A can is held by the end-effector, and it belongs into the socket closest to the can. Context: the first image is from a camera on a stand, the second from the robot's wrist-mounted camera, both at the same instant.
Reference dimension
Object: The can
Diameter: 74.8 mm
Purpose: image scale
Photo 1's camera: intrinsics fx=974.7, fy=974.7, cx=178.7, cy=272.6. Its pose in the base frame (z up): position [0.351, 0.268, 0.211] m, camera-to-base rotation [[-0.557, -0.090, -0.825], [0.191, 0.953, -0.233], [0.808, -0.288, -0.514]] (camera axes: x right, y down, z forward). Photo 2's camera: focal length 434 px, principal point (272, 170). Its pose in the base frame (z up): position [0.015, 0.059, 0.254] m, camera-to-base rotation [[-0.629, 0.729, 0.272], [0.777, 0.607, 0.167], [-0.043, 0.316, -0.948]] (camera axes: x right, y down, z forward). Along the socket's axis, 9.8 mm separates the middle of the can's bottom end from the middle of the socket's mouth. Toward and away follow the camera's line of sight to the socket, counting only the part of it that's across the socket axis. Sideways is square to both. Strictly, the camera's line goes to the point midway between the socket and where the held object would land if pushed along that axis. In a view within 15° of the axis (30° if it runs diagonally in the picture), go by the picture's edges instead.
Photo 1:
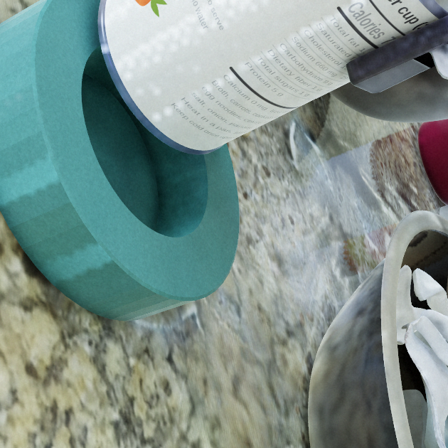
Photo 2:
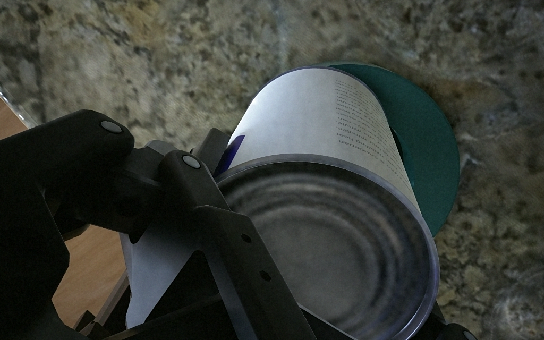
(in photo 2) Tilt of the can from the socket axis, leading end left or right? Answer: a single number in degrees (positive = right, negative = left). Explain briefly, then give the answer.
Leading end at (314, 139)
50 mm back along its center line: (309, 182)
If it were straight, that would be at (320, 170)
The difference has a component of 13.5 px left
At about 2.48 px/mm, that's 13.5 / 2.48 = 5.4 mm
Its rear end leans asin(5.4 / 50) = 6° that way, so its leading end points right
Final answer: 6

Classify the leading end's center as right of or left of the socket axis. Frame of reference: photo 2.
Left

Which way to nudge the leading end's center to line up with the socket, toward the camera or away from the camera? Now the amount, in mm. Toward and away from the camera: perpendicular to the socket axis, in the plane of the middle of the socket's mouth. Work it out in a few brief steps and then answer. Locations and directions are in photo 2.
Photo 2: leading end at (314, 139), socket at (343, 181)
Photo 1: leading end at (169, 63), socket at (149, 139)
Let g be the gap along the axis, d the offset away from photo 2's camera, and s the offset to the right in photo 2
s ≈ -8.9 mm
In photo 2 it looks -24.9 mm out along the axis: 0.36 g + 0.93 d + 0.05 s = -24.9
In photo 1 it looks 18.9 mm out along the axis: 0.87 g - 0.42 d + 0.25 s = 18.9
Solving: g = 9.8 mm, d = -30.1 mm
Final answer: Away, 30.1 mm

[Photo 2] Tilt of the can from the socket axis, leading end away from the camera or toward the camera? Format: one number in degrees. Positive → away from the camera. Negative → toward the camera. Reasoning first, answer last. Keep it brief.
Leading end at (314, 139)
50 mm back along its center line: (309, 182)
If it were straight, that would be at (320, 170)
The difference has a component of 9.5 px away from the camera
At about 2.33 px/mm, that's 9.5 / 2.33 = 4.1 mm
Its rear end leans asin(4.1 / 50) = 5° that way, so its leading end points toward the camera
Final answer: -5
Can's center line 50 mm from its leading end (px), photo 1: (271, 3)
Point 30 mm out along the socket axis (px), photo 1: (215, 109)
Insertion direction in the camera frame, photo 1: [-0.81, 0.29, 0.51]
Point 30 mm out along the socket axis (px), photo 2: (350, 202)
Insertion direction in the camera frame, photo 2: [0.04, -0.32, 0.95]
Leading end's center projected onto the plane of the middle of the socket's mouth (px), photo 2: (313, 134)
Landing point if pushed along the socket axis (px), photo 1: (149, 73)

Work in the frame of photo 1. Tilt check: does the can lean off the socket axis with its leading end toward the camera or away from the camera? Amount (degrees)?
Away, 7 degrees

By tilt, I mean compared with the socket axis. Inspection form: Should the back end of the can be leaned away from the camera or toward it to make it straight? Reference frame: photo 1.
The back end should be leaned 7° away from the camera.

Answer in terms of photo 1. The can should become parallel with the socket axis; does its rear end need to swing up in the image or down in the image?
Down
